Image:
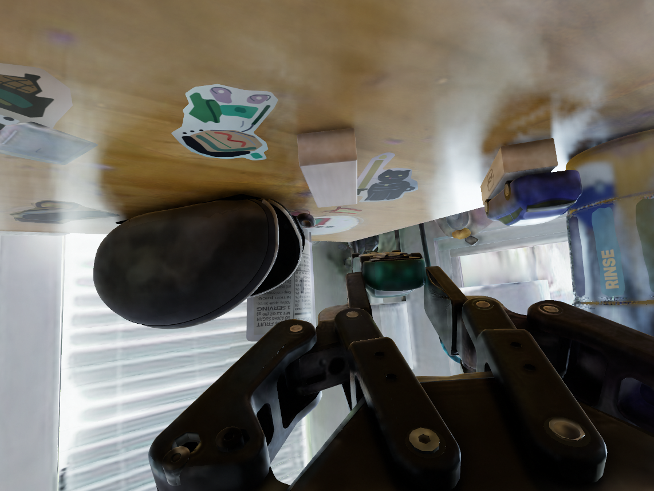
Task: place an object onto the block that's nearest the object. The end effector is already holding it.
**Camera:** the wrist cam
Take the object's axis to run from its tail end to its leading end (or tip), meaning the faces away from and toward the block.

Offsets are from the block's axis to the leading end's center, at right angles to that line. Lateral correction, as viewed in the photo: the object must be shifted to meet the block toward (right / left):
Left
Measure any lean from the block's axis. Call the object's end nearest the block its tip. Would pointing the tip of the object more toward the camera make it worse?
Yes
